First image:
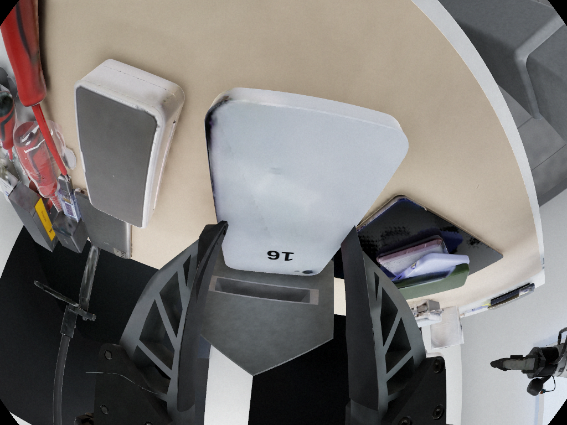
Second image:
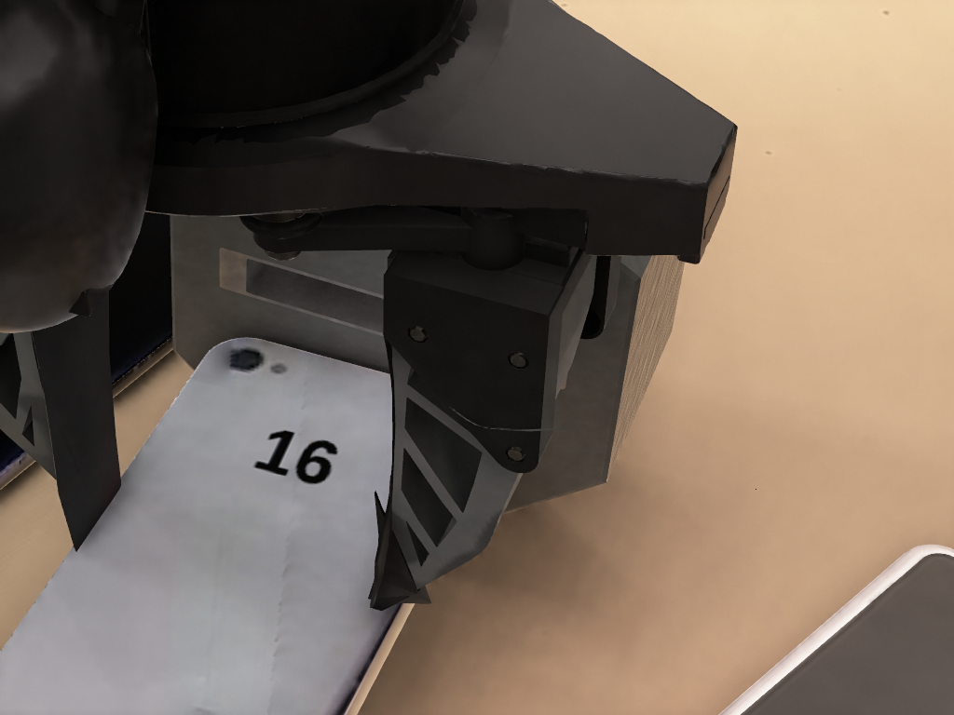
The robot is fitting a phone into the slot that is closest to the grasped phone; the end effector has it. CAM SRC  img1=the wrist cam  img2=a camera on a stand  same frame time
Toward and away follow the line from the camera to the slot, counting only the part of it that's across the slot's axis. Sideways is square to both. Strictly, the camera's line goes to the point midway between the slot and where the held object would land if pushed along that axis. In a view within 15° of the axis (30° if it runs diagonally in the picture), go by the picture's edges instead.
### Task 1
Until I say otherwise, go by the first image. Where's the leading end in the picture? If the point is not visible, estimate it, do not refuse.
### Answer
(272, 267)
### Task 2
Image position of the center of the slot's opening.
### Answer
(262, 291)
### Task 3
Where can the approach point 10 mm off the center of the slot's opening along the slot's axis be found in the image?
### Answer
(263, 286)
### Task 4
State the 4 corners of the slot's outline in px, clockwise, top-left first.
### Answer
(217, 277), (310, 289), (309, 302), (214, 290)
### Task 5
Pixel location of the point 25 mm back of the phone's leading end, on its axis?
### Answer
(276, 251)
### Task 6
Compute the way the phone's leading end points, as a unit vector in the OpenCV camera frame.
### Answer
[-0.14, 0.56, 0.81]
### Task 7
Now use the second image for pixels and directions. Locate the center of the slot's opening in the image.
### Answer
(391, 318)
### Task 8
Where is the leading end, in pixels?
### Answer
(362, 380)
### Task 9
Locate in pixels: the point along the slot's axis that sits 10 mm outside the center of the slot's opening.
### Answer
(371, 351)
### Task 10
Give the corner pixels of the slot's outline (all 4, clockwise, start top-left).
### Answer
(246, 258), (542, 345), (537, 379), (246, 292)
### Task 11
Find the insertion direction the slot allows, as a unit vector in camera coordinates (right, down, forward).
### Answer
[0.33, -0.63, 0.70]
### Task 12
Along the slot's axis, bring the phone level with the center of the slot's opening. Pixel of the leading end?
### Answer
(367, 372)
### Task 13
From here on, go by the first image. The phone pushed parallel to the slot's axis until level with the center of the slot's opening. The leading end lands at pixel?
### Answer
(272, 268)
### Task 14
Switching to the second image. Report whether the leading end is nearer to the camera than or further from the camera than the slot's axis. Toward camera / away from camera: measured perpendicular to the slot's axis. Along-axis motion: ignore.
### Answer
Further
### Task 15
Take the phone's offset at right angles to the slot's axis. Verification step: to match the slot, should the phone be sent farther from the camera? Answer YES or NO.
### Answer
NO
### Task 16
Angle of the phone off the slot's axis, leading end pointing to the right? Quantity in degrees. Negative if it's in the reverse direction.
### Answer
0.7
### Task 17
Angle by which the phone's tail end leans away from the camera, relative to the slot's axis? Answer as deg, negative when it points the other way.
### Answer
-0.2
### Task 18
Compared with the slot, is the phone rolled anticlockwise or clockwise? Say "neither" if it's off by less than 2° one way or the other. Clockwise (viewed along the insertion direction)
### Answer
Anticlockwise
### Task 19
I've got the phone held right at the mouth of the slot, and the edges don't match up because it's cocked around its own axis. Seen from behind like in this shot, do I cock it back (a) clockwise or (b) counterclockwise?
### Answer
a
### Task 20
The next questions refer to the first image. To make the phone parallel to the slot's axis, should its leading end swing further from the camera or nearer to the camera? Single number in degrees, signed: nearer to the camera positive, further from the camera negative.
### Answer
0.4
